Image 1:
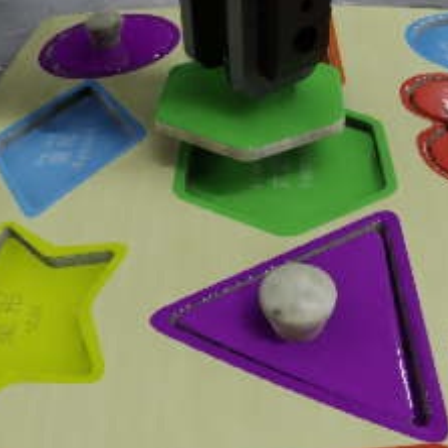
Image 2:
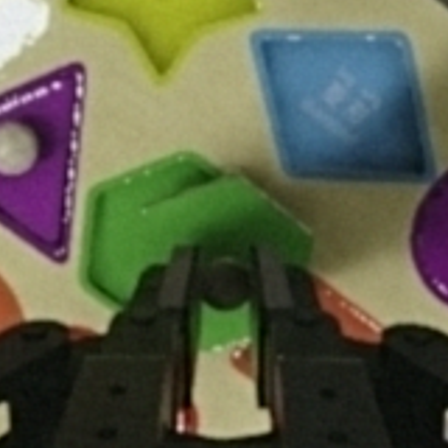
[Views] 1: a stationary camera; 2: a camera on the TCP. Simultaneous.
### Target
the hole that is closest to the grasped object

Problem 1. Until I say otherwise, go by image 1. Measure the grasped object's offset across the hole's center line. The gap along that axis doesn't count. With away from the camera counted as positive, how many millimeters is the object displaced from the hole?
10 mm
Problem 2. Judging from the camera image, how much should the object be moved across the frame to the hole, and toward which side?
8 mm toward the right
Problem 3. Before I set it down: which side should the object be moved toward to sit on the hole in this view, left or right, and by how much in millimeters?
Right, 8 millimeters
